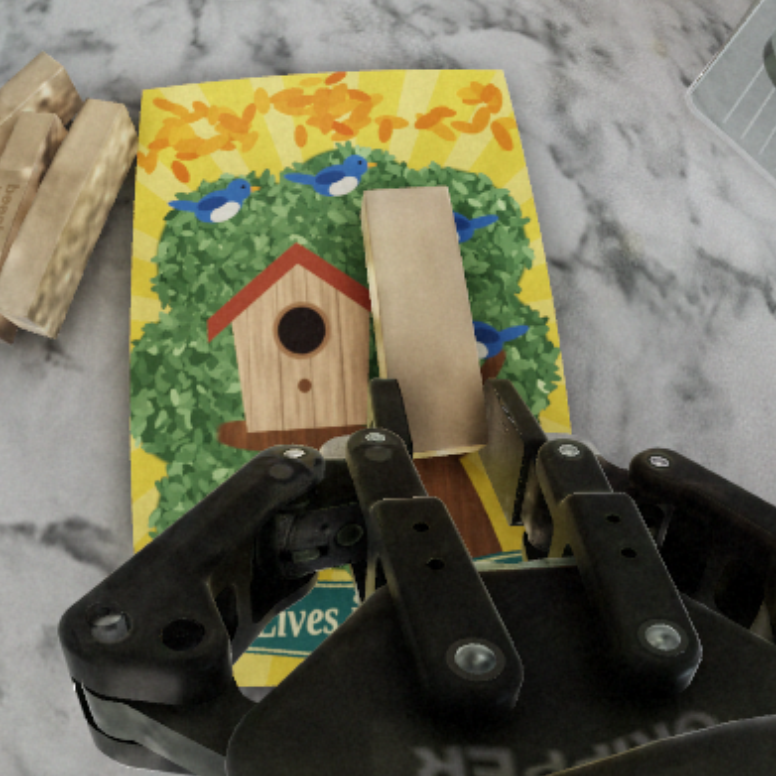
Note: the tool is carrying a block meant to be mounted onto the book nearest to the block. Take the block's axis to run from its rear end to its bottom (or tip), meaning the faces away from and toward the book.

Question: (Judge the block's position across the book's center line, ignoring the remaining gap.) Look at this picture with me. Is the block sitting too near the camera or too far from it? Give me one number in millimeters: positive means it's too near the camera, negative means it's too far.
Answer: -7.7 mm

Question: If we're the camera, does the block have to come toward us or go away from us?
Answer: toward us

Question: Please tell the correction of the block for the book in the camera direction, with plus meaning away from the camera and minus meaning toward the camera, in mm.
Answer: -7.7 mm

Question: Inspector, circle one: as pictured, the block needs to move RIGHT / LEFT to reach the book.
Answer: Left

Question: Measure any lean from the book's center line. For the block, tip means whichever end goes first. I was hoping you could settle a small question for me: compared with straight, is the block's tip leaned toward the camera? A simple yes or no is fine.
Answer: Yes

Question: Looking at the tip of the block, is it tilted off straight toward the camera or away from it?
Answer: Toward

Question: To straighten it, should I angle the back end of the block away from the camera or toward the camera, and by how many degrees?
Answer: Toward the camera, 3 degrees
